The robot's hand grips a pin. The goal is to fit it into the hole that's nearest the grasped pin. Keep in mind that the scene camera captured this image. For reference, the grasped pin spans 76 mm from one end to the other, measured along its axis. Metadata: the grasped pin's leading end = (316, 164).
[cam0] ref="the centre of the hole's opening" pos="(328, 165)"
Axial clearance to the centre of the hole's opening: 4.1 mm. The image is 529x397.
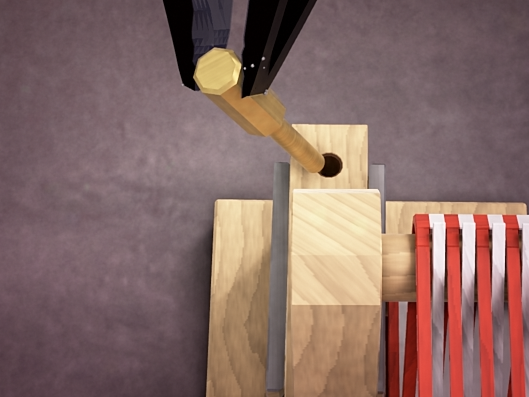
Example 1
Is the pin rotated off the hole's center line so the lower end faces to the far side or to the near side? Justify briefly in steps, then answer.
Lower end at (316, 164)
50 mm back along its center line: (253, 105)
If it were straight, that would be at (314, 76)
The difference has a component of 22.5 px to the near side
At about 3.5 px/mm, that's 22.5 / 3.5 = 6.4 mm
Its rear end leans asin(6.4 / 50) = 7° that way, so its lower end points to the far side
Answer: far side
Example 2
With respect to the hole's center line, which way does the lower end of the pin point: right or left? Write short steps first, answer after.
Lower end at (316, 164)
50 mm back along its center line: (253, 105)
If it were straight, that would be at (314, 76)
The difference has a component of 61.1 px left
At about 3.97 px/mm, that's 61.1 / 3.97 = 15.4 mm
Its rear end leans asin(15.4 / 50) = 18° that way, so its lower end points right
Answer: right
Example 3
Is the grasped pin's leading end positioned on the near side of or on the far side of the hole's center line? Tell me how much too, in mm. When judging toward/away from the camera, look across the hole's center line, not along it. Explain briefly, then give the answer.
Lower end at (316, 164), hole at (328, 165)
Gap along the axis ≈ 4.1 mm
Pushed straight in, it lands at (316, 170)
Its miss has a component of 5.6 px to the near side
Scale that way ≈ 3.2 px/mm
Offset = 5.6 / 3.2 = 1.7 mm
Answer: near side, 1.7 mm
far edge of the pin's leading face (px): (315, 154)
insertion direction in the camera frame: [0.04, 0.42, 0.91]
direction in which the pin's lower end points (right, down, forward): [0.34, 0.28, 0.90]
